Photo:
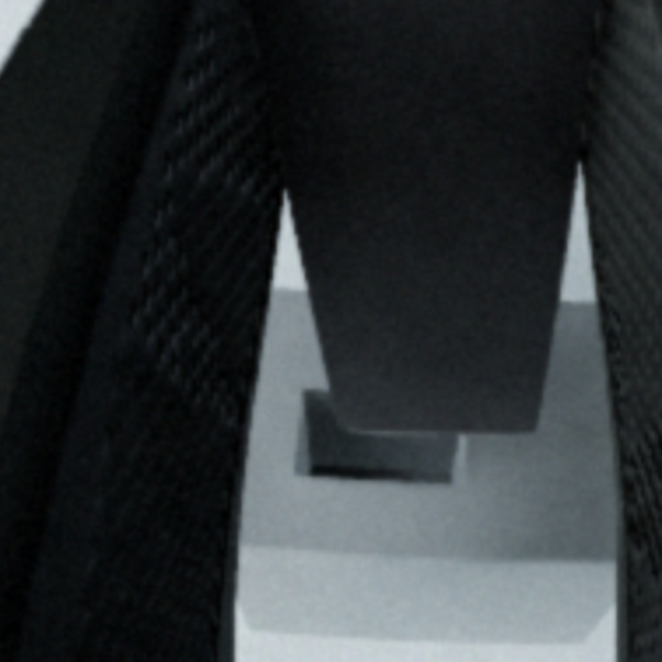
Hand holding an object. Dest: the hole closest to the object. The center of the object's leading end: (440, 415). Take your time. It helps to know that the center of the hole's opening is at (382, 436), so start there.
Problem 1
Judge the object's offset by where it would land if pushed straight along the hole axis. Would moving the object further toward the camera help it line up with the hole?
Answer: No
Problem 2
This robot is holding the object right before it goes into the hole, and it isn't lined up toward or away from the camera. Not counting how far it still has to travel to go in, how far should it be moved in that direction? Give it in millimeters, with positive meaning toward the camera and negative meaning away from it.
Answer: -4.9 mm
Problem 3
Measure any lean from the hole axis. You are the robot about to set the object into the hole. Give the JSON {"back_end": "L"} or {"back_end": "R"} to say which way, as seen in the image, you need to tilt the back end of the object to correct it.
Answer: {"back_end": "R"}
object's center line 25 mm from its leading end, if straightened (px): (457, 294)
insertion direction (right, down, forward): [-0.02, 0.69, 0.72]
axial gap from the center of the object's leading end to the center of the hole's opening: 17.8 mm
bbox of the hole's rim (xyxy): [293, 388, 467, 484]
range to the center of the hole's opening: 13.5 cm
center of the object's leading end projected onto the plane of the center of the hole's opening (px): (431, 476)
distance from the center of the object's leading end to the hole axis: 8.1 mm
